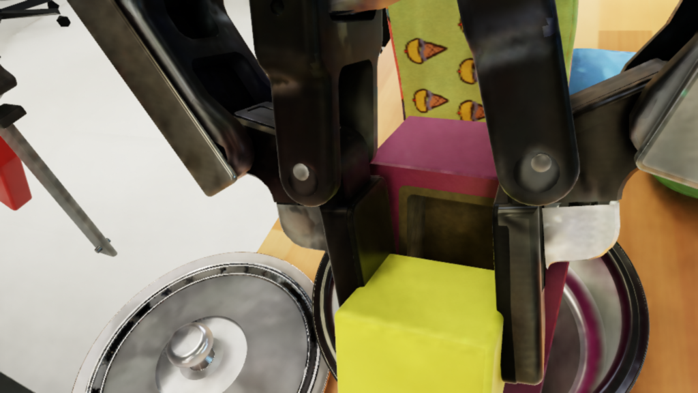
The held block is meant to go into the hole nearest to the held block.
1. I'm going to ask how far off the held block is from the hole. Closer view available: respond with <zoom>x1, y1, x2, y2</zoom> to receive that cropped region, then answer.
<zoom>330, 113, 610, 393</zoom>
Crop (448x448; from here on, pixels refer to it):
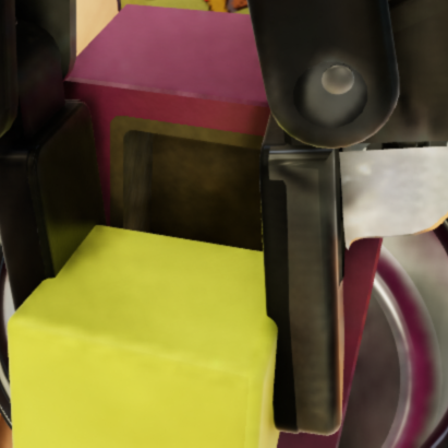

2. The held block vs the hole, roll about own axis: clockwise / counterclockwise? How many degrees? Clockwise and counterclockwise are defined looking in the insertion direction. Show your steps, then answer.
Across its leading end, its midline runs from (91, 306) to (287, 348)
Matched to the hole, that would run from (91, 301) to (286, 353)
So it's rolled about 3° counterclockwise
Final answer: 3° counterclockwise

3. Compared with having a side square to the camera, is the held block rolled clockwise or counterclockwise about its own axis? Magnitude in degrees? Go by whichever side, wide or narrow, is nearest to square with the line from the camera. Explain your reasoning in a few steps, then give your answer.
Across its leading end, its midline runs from (91, 306) to (287, 348)
Square to the camera, that would run from (96, 279) to (278, 376)
So it's rolled about 19° counterclockwise
Final answer: 19° counterclockwise

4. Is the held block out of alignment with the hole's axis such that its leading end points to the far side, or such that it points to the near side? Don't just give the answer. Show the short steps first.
Leading end at (184, 326)
20 mm back along its center line: (144, 408)
If it were straight, that would be at (145, 431)
The difference has a component of 18.1 px to the near side
At about 5.17 px/mm, that's 18.1 / 5.17 = 3.5 mm
Its back end leans asin(3.5 / 20) = 10° that way, so its leading end points to the far side
Final answer: Far side

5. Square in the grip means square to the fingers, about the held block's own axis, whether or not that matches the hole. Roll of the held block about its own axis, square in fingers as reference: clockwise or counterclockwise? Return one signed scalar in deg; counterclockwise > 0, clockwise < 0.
-6

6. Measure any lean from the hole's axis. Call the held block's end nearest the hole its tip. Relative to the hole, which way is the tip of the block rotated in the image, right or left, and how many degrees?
Right, 3 degrees

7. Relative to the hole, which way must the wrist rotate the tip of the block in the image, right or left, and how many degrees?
Left, 3 degrees

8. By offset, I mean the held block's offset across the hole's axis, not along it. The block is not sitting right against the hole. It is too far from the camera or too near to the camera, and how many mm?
Too far from the camera, by 7.7 mm.

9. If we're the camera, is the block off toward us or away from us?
away from us

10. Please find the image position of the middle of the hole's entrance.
(219, 233)

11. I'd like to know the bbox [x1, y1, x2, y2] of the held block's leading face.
[91, 219, 295, 435]

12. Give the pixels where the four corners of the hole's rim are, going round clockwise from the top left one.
(123, 128), (343, 162), (313, 335), (122, 288)

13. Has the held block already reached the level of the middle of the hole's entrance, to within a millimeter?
No

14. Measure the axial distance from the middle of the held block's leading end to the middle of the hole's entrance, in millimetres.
14.2

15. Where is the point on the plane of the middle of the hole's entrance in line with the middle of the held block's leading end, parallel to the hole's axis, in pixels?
(205, 268)
